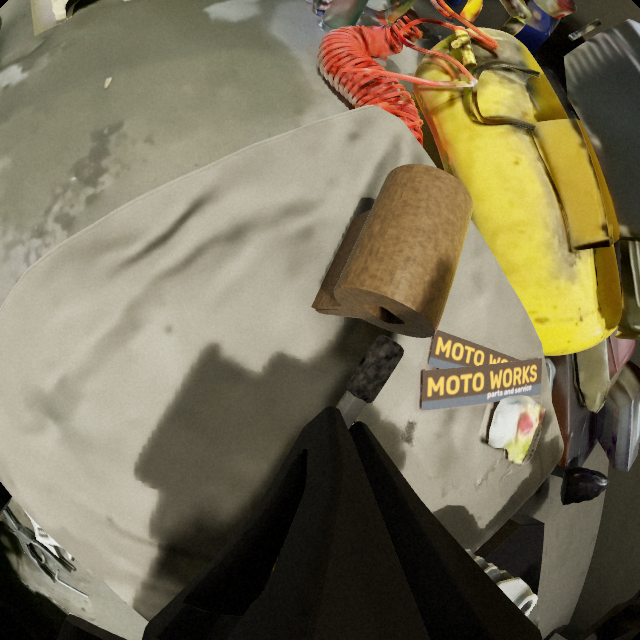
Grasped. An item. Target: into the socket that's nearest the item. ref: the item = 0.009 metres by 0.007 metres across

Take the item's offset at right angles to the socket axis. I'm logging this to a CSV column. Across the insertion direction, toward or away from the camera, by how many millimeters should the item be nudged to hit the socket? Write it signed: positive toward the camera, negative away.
2

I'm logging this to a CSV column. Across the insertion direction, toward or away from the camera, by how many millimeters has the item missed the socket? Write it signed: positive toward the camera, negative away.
-2

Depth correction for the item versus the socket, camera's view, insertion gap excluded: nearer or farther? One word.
nearer

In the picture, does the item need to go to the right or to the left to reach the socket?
It needs to go to the left.

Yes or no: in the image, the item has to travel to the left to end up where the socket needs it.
Yes

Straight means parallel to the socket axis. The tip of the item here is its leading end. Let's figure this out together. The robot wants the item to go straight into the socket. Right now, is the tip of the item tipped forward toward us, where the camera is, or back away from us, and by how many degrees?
Forward toward us, 5.6 degrees.

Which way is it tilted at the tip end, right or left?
right
